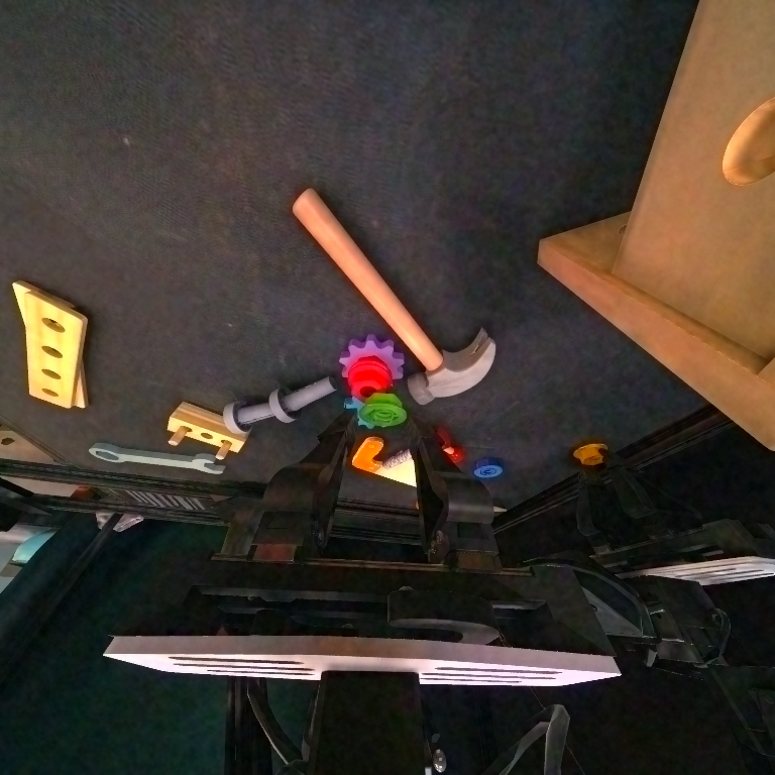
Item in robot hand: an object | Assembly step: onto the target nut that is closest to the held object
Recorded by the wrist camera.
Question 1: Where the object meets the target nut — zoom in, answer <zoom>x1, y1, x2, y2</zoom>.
<zoom>310, 340, 440, 470</zoom>
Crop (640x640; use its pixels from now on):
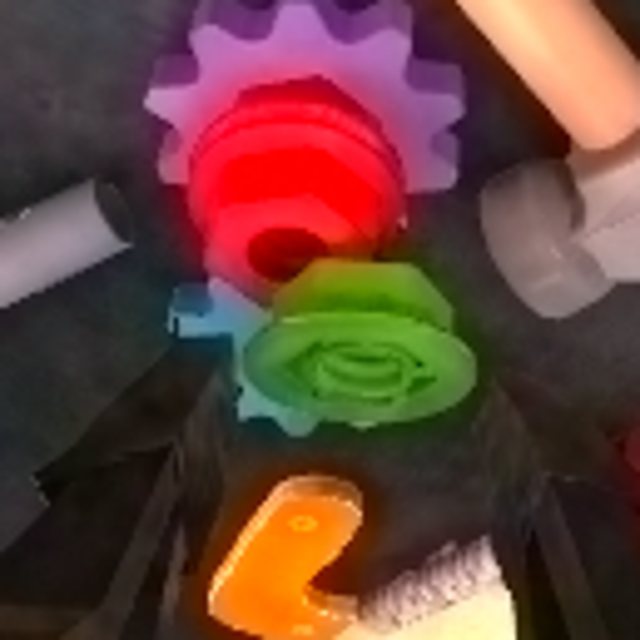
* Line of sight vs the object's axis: 60°
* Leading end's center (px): [363, 302]
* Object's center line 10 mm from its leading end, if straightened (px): [360, 353]
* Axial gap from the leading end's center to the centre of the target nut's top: 4.1 mm
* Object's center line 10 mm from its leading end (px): [359, 360]
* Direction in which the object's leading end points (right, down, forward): [0.04, -0.83, 0.55]
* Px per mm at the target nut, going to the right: 6.6
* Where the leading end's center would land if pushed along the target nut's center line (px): [364, 282]
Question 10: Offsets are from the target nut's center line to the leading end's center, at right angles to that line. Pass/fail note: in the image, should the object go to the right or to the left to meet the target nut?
To the left
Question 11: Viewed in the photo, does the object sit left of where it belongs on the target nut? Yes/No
No
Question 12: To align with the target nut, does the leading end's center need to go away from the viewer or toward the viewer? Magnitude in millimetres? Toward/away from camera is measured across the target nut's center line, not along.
4.0 mm toward
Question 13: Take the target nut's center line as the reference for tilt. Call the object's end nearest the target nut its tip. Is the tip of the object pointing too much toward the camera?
Yes
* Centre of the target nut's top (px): [288, 257]
